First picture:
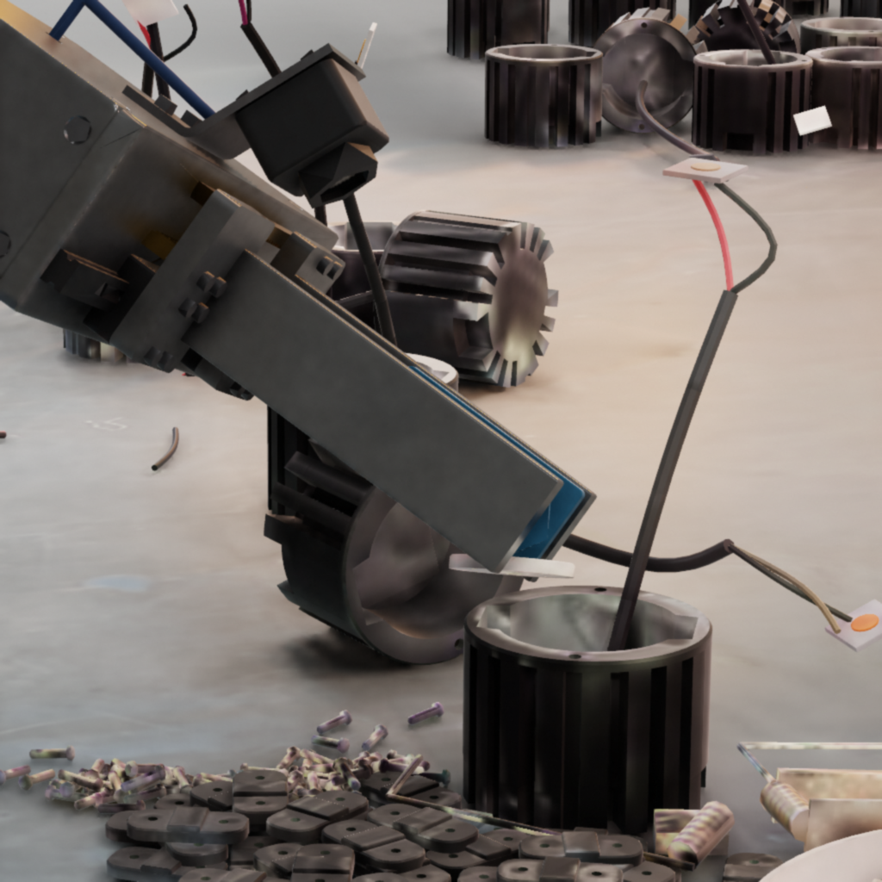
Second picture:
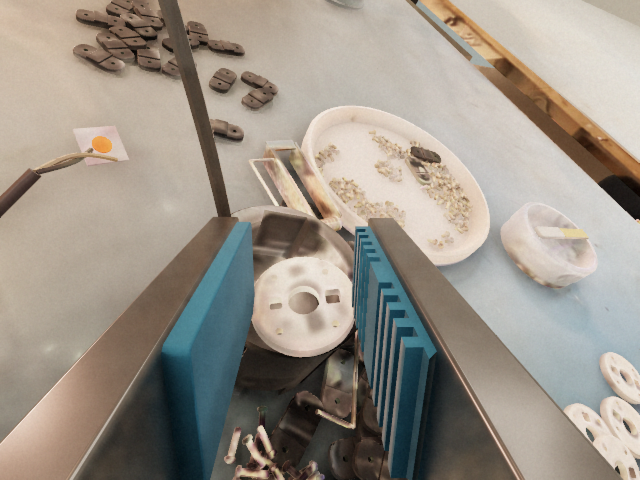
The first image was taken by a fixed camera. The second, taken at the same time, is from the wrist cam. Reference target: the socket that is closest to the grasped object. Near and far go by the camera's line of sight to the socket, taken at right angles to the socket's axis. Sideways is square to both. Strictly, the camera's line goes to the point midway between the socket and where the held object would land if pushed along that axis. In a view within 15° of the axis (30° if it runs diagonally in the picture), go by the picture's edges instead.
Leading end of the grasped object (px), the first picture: (511,572)
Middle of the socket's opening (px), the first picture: (587,622)
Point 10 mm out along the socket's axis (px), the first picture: (588,575)
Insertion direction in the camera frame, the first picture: [-0.01, 0.97, 0.26]
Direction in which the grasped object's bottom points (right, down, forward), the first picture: [-0.08, 0.99, -0.08]
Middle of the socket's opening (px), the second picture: (289,270)
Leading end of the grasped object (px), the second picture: (303,305)
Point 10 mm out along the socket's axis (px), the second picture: (301,251)
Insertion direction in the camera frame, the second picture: [-0.37, 0.59, 0.72]
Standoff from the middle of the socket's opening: 9.4 mm
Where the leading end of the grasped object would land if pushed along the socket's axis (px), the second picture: (291,321)
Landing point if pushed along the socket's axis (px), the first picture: (510,616)

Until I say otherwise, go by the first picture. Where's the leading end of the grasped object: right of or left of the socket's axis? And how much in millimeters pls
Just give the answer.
Left, 15.8 mm

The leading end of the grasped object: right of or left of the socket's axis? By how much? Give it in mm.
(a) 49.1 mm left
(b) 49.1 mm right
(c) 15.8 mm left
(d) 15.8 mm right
c

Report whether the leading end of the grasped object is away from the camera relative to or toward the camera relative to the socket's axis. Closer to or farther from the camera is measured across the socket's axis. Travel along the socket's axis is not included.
Away

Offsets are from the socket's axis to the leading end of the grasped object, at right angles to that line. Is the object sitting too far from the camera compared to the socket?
Yes

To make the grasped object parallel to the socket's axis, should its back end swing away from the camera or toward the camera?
Toward

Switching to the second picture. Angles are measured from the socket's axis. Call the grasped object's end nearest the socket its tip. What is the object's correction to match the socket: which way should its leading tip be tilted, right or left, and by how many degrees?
Left, 17 degrees

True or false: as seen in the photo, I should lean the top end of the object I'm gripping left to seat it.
False
